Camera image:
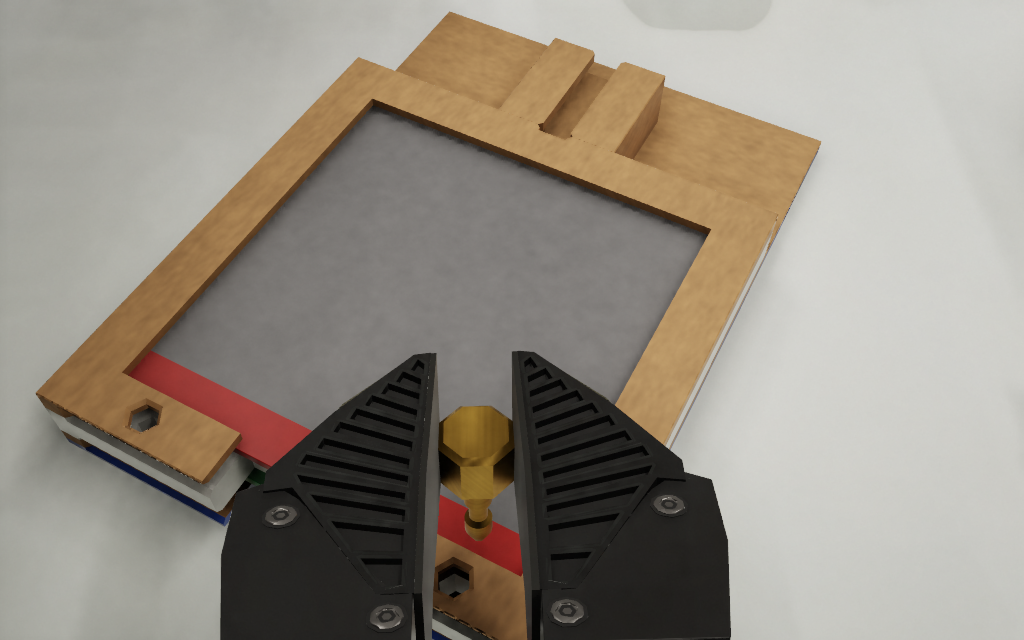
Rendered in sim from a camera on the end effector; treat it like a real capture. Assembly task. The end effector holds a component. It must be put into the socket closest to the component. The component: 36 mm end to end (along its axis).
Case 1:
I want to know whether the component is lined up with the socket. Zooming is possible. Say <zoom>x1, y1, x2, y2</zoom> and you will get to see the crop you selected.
<zoom>360, 430, 570, 640</zoom>
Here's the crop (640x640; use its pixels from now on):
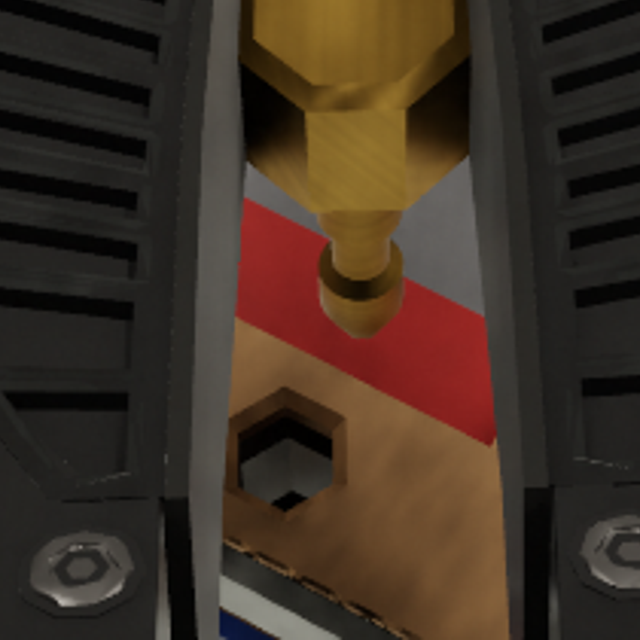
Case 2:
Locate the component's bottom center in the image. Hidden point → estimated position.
(362, 325)
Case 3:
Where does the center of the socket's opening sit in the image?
(284, 453)
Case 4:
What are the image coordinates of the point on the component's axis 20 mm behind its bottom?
(358, 159)
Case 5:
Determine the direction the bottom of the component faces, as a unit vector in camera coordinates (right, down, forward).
[-0.01, 0.71, 0.70]
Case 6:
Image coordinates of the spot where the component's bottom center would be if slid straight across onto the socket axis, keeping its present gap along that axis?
(281, 408)
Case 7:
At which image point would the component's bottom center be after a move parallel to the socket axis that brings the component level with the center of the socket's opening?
(364, 371)
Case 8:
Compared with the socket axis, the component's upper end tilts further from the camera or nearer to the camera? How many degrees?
9° further
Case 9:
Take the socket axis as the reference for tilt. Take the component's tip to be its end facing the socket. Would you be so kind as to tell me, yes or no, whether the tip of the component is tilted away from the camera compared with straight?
No
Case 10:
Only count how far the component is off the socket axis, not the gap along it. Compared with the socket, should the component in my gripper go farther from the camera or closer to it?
It should go closer to the camera.
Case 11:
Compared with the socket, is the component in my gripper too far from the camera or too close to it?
It's too far from the camera.
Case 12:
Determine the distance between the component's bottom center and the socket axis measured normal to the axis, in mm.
8
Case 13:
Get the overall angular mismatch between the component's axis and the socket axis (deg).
9
